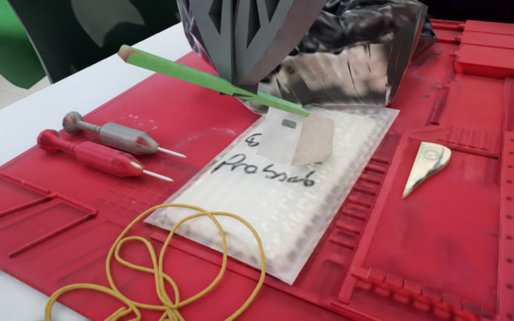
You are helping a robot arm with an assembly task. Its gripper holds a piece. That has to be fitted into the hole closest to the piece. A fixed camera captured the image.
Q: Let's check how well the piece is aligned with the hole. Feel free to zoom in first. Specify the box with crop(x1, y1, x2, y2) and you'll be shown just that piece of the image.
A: crop(250, 60, 350, 160)
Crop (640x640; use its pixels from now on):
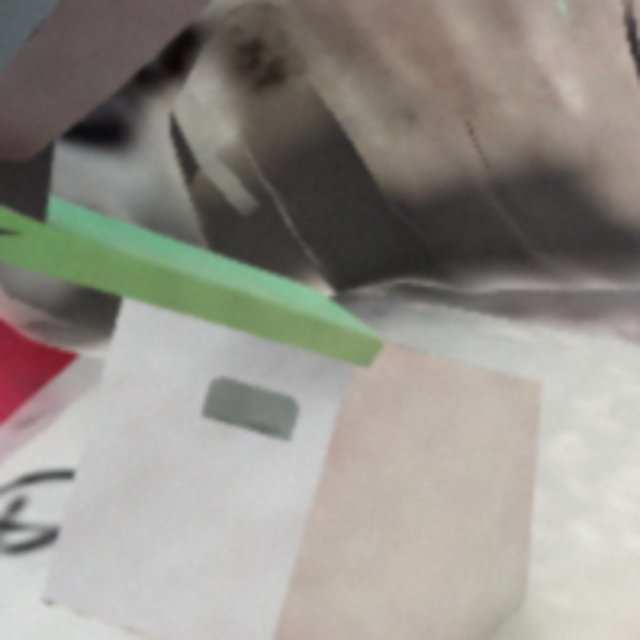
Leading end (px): (347, 330)
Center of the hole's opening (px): (251, 407)
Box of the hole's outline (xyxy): [203, 378, 298, 441]
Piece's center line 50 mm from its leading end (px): (100, 251)
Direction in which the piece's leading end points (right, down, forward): [0.39, -0.02, 0.92]
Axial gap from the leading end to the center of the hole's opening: 1 mm
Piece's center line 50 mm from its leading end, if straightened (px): (87, 262)
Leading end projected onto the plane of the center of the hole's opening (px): (351, 331)
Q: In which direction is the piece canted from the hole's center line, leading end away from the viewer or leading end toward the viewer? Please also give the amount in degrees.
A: Away, 1 degree
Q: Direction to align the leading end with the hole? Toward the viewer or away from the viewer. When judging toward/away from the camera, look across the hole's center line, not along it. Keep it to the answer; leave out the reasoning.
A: Away
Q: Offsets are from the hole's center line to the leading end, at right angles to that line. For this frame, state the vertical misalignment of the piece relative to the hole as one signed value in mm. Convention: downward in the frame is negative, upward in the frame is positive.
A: +7 mm
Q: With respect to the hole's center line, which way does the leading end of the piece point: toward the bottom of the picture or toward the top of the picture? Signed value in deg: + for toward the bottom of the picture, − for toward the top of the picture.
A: +1
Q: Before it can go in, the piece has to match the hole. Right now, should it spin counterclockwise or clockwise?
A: counterclockwise
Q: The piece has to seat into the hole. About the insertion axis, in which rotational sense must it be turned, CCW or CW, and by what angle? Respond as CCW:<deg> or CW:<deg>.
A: CCW:21
